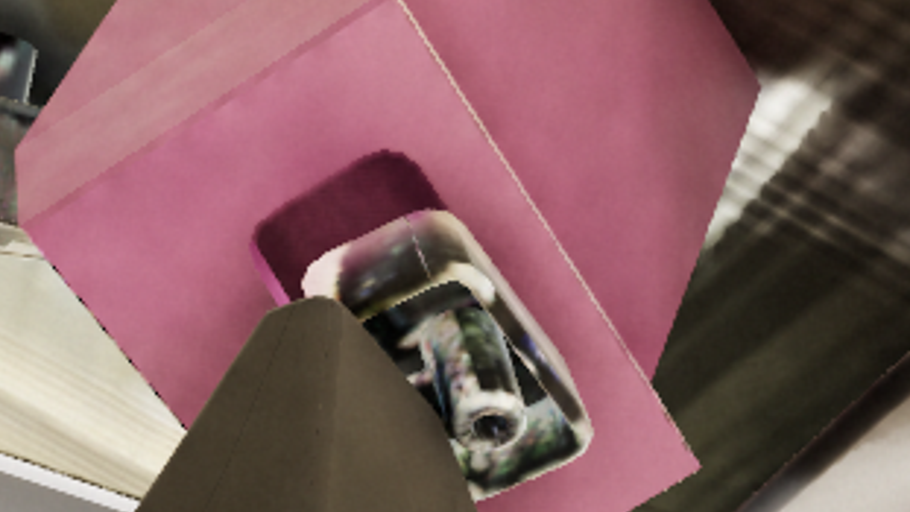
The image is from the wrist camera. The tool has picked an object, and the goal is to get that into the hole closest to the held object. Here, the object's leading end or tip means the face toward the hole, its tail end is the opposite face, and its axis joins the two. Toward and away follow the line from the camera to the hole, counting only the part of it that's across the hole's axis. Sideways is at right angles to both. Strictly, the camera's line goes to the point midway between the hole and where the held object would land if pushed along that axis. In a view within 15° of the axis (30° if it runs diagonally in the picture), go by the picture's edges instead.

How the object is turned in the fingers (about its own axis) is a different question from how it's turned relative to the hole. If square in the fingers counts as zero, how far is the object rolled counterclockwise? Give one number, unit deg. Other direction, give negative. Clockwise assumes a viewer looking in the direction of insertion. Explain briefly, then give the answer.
Across its leading end, its midline runs from [359, 358] to [513, 280]
Square in the fingers, that would run from [360, 358] to [513, 280]
So it's rolled about 0°
=> 0
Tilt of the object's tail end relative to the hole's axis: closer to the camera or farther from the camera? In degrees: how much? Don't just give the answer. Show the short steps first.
If it were straight, the object would be seen about 33° from end-on
It's seen about 43° from end-on
Its tail end leans 43 - 33 = 10° farther from the camera, so its leading end points closer to the camera
=> farther, 10°
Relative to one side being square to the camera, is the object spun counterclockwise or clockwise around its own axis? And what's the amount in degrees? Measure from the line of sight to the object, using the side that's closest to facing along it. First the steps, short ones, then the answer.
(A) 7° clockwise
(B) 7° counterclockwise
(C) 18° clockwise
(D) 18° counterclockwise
Across its leading end, its midline runs from [359, 358] to [513, 280]
Square to the camera, that would run from [350, 340] to [522, 300]
So it's rolled about 18° counterclockwise
=> D
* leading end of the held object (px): [436, 320]
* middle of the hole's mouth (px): [390, 299]
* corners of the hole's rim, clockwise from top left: [224, 241], [396, 132], [546, 354], [384, 453]
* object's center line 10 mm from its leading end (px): [462, 432]
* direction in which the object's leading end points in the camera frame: [-0.10, -0.60, 0.80]
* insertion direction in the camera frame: [-0.15, -0.42, 0.90]
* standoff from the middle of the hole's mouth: 4.1 mm
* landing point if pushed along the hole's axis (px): [422, 289]
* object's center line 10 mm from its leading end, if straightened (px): [473, 404]
